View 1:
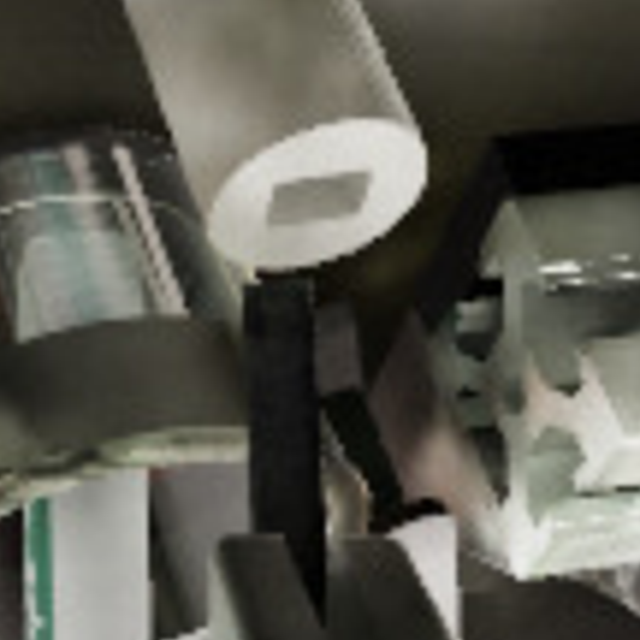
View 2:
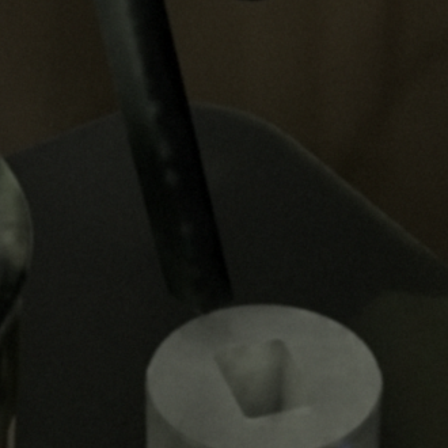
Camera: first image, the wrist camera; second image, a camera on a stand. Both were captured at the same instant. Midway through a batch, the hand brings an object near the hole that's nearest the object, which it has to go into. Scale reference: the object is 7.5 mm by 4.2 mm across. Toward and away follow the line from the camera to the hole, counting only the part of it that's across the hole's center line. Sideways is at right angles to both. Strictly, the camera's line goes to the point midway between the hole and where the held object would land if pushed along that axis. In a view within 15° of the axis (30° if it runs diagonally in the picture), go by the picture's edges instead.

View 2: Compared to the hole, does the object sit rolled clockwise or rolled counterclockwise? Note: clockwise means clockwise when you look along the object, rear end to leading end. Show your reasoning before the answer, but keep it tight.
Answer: Across its leading end, its midline runs from (184, 307) to (218, 290)
Matched to the hole, that would run from (182, 305) to (220, 292)
So it's rolled about 14° counterclockwise
=> Counterclockwise
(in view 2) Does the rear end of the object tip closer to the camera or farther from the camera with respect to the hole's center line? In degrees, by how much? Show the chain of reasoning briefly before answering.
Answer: If it were straight, the object would be seen about 51° from end-on
It's seen about 62° from end-on
Its rear end leans 62 - 51 = 11° farther from the camera, so its leading end points closer to the camera
=> Farther, 11 deg
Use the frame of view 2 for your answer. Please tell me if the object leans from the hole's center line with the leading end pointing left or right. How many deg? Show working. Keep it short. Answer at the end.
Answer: Leading end at (201, 299)
30 mm back along its center line: (137, 36)
If it were straight, that would be at (200, 57)
The difference has a component of 64.3 px left
At about 10.32 px/mm, that's 64.3 / 10.32 = 6.2 mm
Its rear end leans asin(6.2 / 30) = 12° that way, so its leading end points right
=> Right, 12 deg
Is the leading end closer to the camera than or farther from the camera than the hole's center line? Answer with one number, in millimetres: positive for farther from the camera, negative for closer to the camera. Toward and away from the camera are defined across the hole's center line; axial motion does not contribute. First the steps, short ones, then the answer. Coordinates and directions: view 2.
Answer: View 2: leading end at (201, 299), hole at (264, 378)
View 1: leading end at (276, 287), hole at (317, 199)
Let g be the gap along the axis, d the offset away from view 2's camera, and s the offset to the right in view 2
s ≈ -6.6 mm
In view 2 it looks 8.1 mm out along the axis: 0.76 g + 0.65 d + 0.01 s = 8.1
In view 1 it looks 7.1 mm out along the axis: 0.82 g - 0.39 d - 0.42 s = 7.1
Solving: g = 7.2 mm, d = 4.1 mm
=> 4.1
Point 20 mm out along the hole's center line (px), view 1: (378, 349)
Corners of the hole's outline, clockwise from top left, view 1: (274, 182), (374, 167), (359, 214), (262, 229)
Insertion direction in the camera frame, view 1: [-0.21, -0.81, 0.54]
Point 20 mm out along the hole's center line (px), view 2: (266, 226)
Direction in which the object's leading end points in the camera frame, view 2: [0.17, 0.83, 0.54]
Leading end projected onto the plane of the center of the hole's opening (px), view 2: (201, 352)
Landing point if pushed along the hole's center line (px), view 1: (257, 235)
